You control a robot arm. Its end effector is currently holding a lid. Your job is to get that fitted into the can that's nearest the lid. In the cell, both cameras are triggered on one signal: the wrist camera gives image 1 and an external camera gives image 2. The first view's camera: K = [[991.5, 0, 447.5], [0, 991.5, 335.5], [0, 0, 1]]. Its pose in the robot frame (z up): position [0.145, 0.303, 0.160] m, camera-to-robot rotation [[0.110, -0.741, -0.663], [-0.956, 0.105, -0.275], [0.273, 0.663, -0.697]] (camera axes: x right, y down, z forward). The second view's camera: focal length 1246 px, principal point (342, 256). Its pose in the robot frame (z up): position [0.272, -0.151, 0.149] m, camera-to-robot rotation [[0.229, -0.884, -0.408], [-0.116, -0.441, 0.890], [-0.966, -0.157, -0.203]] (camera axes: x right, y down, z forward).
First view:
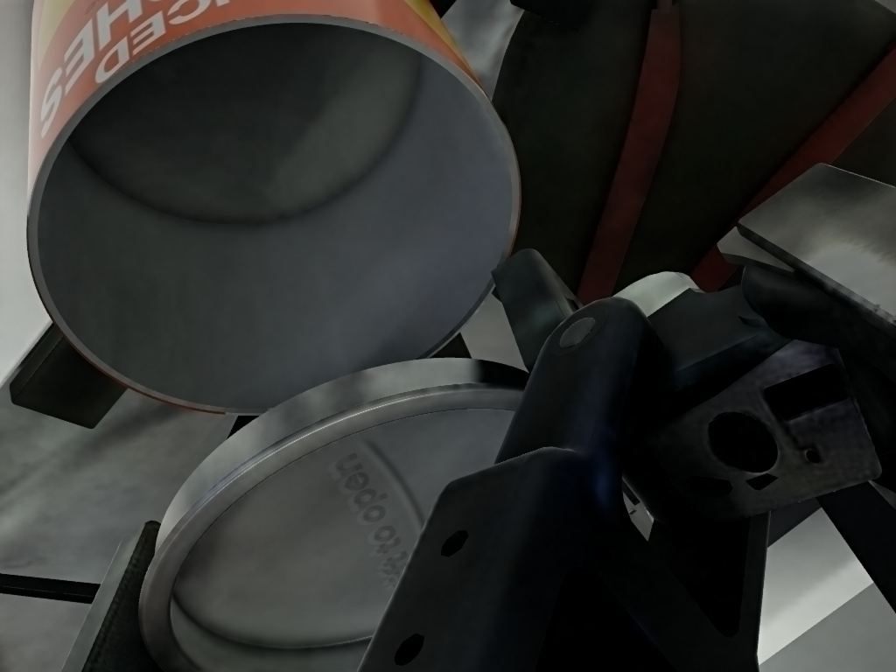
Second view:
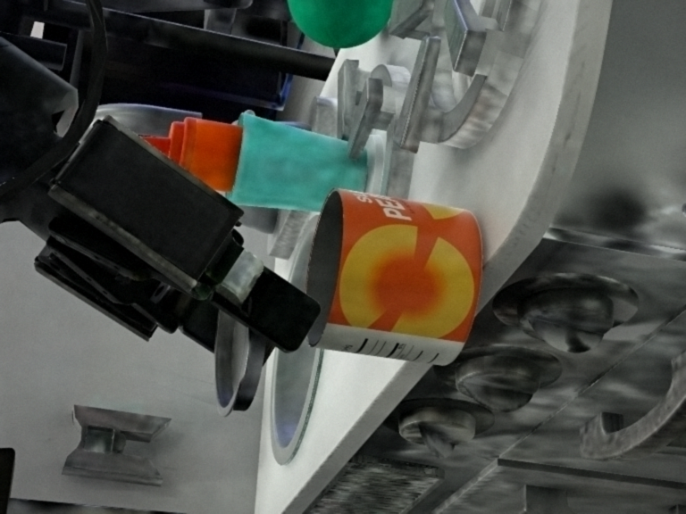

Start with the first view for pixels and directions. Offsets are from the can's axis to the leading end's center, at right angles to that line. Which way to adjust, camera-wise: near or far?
Near.

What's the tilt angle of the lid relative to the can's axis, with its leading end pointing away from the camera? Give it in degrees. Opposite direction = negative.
-1.6

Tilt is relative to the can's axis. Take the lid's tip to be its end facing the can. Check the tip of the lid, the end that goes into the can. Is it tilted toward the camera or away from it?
Toward the camera

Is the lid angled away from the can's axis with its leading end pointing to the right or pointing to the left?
left

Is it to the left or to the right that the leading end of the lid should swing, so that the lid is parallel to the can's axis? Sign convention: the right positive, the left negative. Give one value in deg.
4.2
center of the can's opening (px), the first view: (290, 243)
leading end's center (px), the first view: (380, 519)
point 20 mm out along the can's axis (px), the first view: (317, 345)
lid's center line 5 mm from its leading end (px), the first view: (391, 548)
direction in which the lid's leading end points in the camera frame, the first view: [-0.34, -0.66, 0.67]
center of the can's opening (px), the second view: (324, 267)
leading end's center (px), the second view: (250, 334)
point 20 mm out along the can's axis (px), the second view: (274, 259)
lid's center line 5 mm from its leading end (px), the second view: (238, 333)
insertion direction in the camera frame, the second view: [0.97, 0.16, 0.20]
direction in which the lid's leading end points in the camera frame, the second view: [0.96, 0.11, 0.27]
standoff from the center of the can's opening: 24.0 mm
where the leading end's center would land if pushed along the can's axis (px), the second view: (309, 343)
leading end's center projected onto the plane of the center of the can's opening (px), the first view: (345, 395)

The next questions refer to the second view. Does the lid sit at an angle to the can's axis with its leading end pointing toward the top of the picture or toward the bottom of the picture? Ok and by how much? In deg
up, 2.6 deg

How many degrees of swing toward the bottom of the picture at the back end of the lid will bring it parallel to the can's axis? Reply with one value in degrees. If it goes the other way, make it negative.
-2.6
